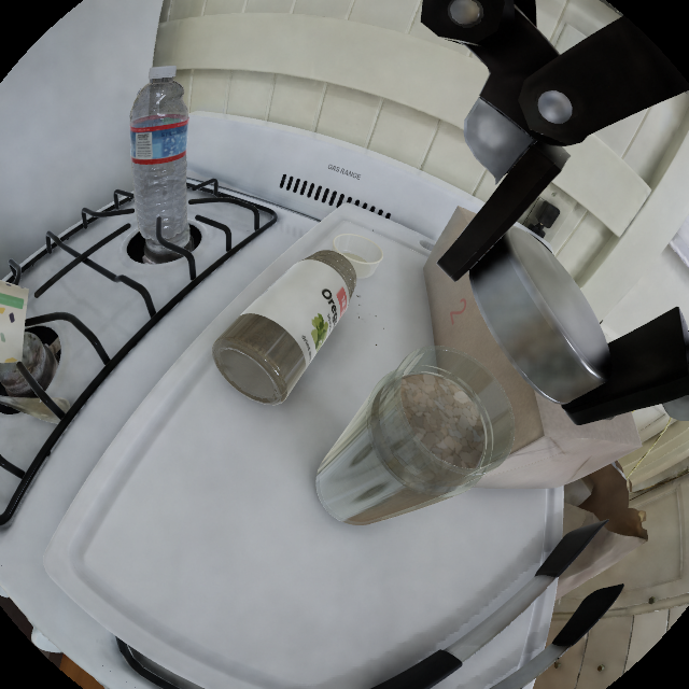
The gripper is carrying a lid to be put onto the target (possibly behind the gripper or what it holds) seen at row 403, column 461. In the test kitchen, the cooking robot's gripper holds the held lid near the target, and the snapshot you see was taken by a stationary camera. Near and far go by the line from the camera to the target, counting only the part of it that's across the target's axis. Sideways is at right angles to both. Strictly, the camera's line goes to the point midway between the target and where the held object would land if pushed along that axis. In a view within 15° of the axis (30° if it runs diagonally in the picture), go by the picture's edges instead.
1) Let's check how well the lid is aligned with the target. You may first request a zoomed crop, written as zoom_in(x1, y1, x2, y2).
zoom_in(279, 170, 689, 580)
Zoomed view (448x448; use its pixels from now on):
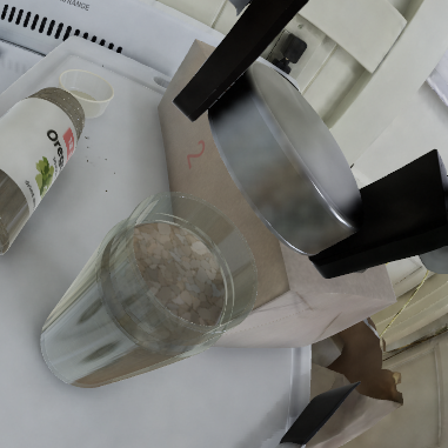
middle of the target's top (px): (199, 255)
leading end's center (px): (274, 167)
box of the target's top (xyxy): [125, 190, 258, 333]
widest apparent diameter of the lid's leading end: 190 px
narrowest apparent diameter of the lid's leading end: 70 px
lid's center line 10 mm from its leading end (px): (306, 143)
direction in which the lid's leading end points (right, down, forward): [-0.40, 0.49, 0.77]
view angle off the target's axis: 47 degrees
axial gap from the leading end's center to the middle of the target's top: 22.1 mm
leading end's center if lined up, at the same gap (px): (259, 199)
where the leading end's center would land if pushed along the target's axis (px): (223, 220)

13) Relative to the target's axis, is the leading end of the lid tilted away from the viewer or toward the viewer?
toward

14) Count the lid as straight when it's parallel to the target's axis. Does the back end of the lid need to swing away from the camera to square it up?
No

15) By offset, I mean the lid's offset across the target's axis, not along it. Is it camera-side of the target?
No.

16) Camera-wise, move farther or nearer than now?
Nearer

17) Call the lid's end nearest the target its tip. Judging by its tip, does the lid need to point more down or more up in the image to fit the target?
down
